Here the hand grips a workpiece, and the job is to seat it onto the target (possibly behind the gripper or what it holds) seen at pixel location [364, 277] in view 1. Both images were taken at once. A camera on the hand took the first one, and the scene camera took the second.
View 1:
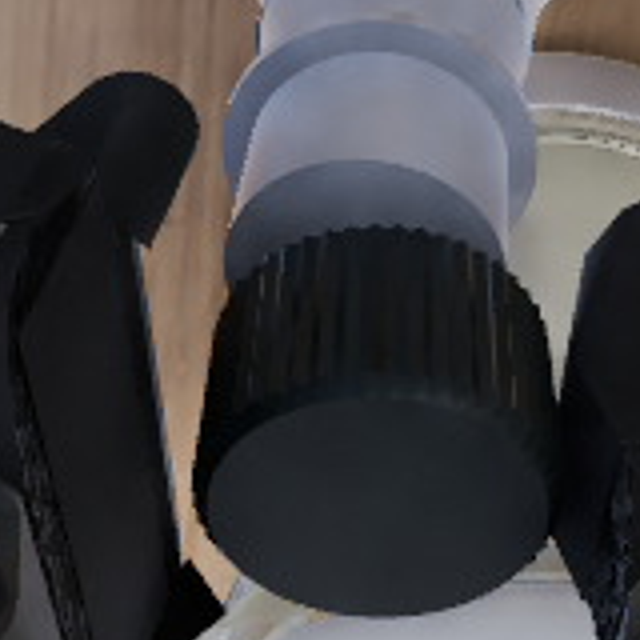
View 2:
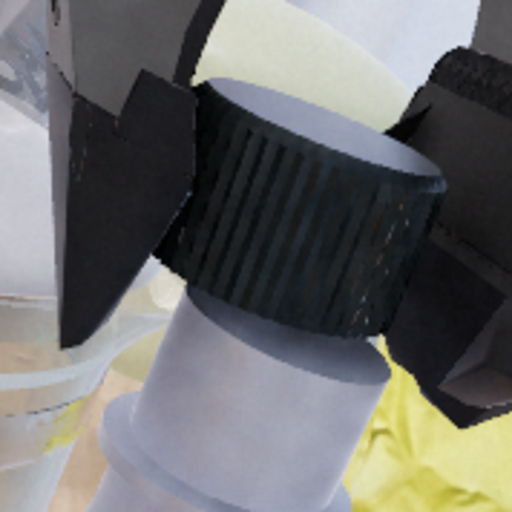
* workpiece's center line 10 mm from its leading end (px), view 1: [378, 434]
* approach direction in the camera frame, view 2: [-0.42, 0.86, 0.27]
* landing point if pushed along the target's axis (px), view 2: [259, 299]
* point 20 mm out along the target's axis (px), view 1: [344, 435]
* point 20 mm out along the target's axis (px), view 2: [361, 171]

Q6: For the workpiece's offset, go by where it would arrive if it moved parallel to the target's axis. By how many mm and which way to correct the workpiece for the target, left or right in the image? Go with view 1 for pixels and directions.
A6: 2.4 mm left

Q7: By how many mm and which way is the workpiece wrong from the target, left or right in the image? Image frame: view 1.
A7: 2.4 mm right
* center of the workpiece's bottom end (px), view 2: [268, 278]

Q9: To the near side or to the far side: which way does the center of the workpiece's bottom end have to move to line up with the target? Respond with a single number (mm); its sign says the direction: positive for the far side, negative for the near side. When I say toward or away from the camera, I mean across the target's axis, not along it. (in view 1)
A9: -7.0

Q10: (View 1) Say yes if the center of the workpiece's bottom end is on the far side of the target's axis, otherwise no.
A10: yes
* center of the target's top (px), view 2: [290, 327]
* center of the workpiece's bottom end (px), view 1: [380, 356]
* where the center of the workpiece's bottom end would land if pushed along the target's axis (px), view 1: [382, 335]
